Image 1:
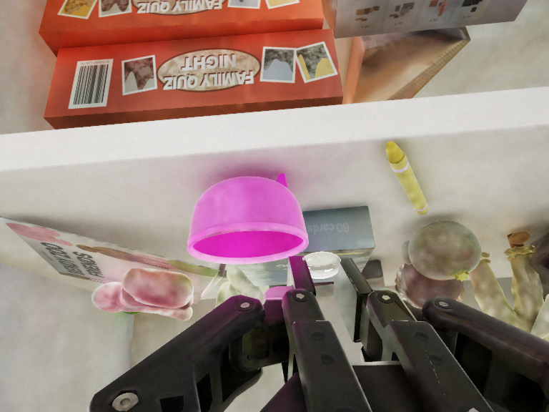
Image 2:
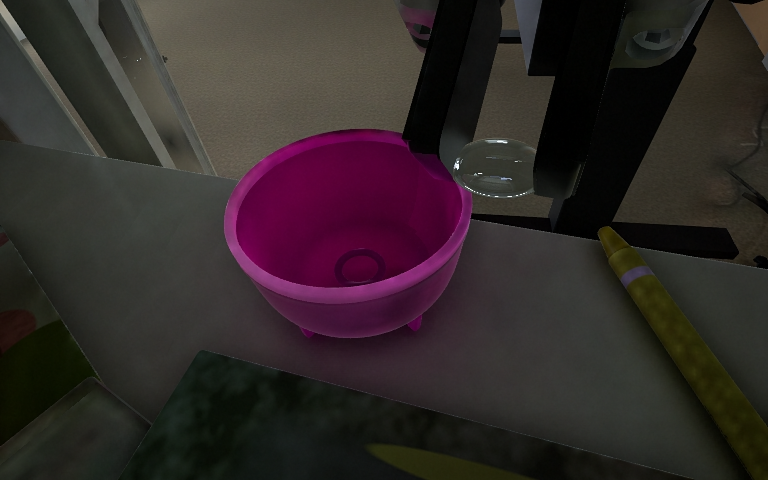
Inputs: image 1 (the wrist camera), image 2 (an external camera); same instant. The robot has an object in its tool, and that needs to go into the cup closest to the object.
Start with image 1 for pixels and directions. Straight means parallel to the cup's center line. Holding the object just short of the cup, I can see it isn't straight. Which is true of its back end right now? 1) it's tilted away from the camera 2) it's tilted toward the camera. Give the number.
2
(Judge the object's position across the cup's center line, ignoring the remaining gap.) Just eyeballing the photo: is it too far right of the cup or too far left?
It's too far right.
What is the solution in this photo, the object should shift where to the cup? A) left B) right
A
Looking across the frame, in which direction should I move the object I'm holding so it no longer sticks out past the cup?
To the left.
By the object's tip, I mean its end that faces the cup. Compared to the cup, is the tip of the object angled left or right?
Right.
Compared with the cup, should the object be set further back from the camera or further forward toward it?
Further back
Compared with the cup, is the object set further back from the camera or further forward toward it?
Further forward
